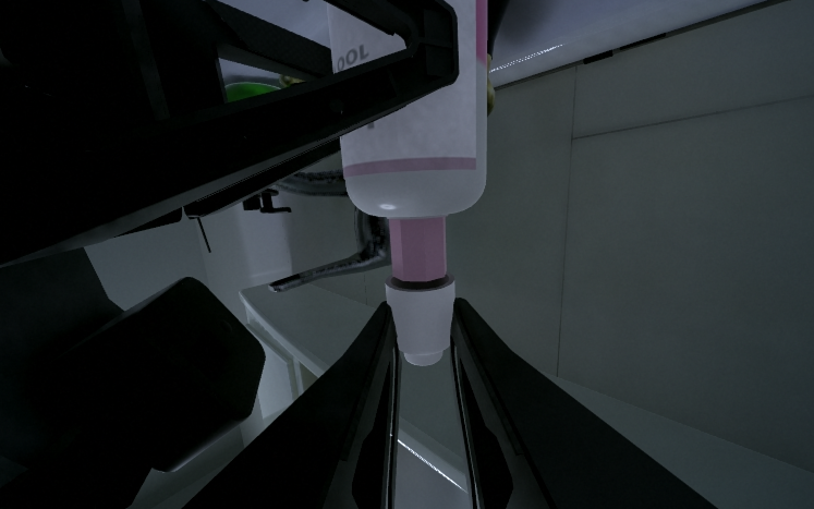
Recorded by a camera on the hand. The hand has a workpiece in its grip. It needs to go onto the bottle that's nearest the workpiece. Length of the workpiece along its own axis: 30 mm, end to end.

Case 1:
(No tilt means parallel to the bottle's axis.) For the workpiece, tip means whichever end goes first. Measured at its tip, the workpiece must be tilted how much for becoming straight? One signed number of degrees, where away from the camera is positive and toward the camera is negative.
+2.3°
